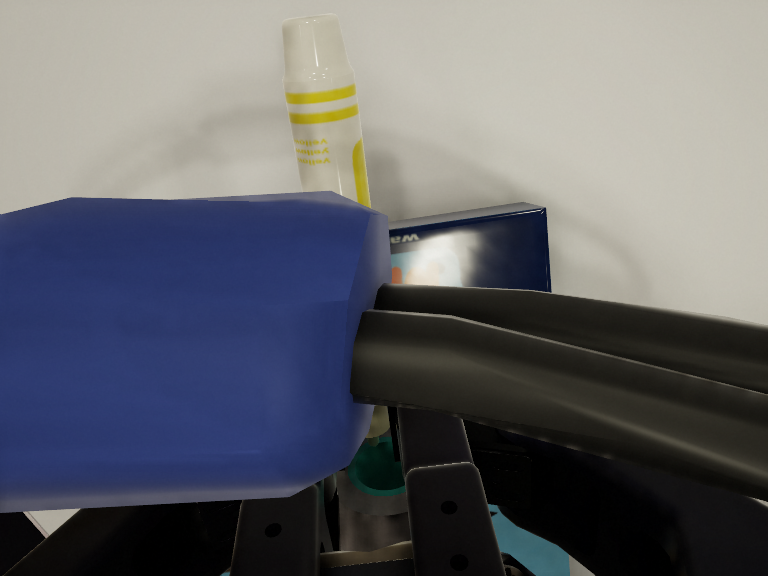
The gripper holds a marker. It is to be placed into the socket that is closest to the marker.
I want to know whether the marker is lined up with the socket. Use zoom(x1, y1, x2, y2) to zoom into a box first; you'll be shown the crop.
zoom(290, 360, 430, 500)
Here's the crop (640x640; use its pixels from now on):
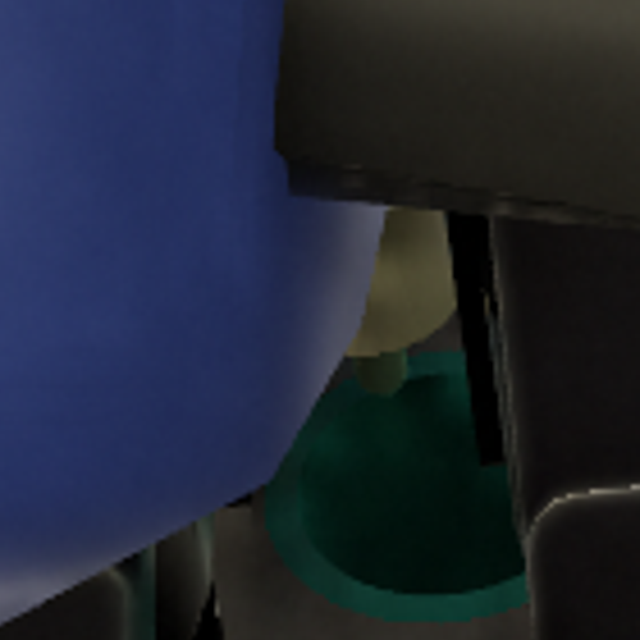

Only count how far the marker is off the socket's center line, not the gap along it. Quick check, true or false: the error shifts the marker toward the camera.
False

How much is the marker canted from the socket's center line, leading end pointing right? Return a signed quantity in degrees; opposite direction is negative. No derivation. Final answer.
-0.4

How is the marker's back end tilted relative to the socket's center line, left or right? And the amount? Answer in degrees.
Right, 0.4 deg

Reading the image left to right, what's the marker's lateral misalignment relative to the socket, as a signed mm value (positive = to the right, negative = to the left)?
-2.9 mm

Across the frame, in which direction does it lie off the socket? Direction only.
left

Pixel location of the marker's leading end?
(383,388)

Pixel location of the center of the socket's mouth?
(445,478)

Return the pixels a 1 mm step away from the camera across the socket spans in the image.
12.3

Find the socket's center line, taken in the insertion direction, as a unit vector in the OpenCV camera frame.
[0.11, 0.88, 0.47]

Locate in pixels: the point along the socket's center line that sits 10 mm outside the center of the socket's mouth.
(426,352)

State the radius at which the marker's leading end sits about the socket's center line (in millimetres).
8.8 mm
